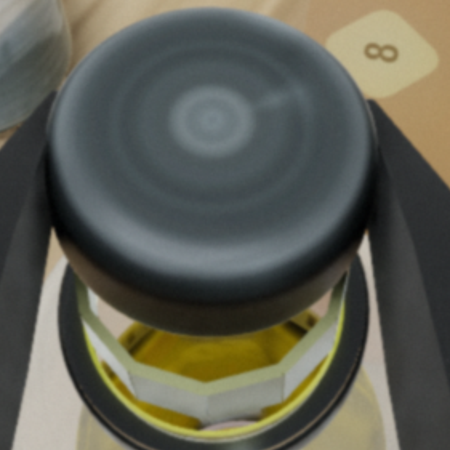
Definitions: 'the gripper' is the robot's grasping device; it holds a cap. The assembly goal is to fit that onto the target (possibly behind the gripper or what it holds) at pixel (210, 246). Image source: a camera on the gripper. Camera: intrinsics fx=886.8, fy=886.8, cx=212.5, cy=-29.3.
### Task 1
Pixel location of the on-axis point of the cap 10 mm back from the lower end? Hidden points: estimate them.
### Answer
(211, 136)
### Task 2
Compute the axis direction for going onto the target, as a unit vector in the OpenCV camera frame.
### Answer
[0.04, 0.67, 0.74]
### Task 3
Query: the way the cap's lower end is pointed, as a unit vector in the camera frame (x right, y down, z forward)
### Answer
[-0.02, 0.69, 0.72]
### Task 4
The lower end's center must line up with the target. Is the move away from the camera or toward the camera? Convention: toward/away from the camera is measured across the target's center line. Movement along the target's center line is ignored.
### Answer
Toward
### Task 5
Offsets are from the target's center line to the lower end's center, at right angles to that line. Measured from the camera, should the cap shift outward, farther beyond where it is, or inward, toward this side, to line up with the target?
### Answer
Inward
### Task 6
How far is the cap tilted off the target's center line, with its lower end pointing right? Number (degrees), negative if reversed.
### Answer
-4
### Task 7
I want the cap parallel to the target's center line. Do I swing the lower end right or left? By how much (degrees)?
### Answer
4 deg right
